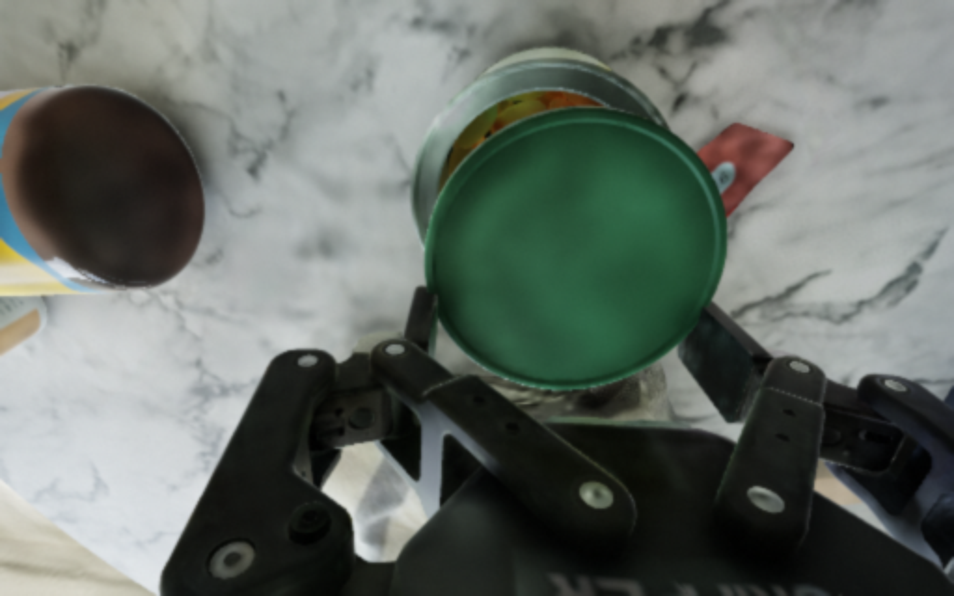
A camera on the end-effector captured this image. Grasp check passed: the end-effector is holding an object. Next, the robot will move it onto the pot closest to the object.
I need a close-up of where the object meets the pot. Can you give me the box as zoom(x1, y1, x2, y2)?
zoom(390, 0, 950, 560)
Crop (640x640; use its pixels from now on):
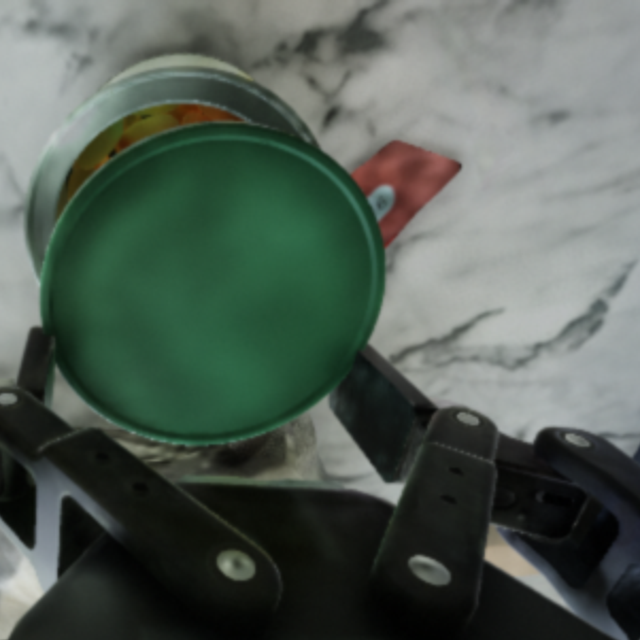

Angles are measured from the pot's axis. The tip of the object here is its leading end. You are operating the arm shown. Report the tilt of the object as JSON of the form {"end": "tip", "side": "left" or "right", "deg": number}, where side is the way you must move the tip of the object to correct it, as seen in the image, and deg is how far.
{"end": "tip", "side": "right", "deg": 8}

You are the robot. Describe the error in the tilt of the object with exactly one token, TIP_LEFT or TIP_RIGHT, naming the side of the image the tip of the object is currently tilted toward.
TIP_LEFT

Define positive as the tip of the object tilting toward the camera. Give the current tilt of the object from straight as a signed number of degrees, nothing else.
-3

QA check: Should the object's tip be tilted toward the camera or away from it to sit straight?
The tip should be tilted 3° toward the camera.

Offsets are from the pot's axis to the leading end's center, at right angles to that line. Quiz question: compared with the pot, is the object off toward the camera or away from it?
Away from it

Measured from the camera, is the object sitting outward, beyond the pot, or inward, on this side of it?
Outward

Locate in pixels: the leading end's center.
(207, 298)

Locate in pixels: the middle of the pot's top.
(171, 236)

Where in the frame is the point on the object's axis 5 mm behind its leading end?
(211, 306)

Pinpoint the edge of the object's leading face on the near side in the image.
(198, 121)

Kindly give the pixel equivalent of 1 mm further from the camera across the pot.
3.4

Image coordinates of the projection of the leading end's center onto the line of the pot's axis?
(171, 257)

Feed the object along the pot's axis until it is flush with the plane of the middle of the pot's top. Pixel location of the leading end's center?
(204, 275)
